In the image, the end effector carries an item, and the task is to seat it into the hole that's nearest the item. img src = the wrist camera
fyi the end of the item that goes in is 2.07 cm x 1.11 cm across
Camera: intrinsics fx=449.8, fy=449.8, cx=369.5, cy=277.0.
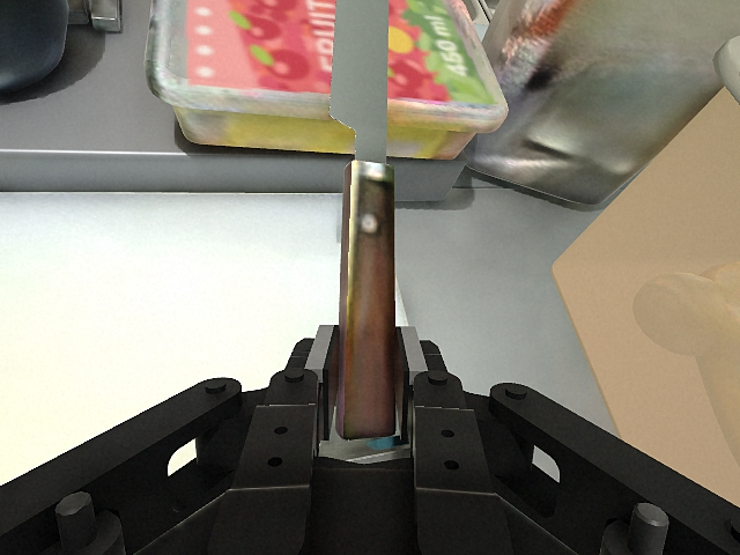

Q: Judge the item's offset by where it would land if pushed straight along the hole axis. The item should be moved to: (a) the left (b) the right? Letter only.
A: b
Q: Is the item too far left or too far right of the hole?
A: left
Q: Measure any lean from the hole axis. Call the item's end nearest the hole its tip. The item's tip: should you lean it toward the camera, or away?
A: toward
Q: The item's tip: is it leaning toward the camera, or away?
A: away
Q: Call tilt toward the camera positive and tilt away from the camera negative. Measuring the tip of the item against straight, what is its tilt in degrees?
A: -2°
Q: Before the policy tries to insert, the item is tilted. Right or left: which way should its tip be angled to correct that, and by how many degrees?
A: Right, 6 degrees
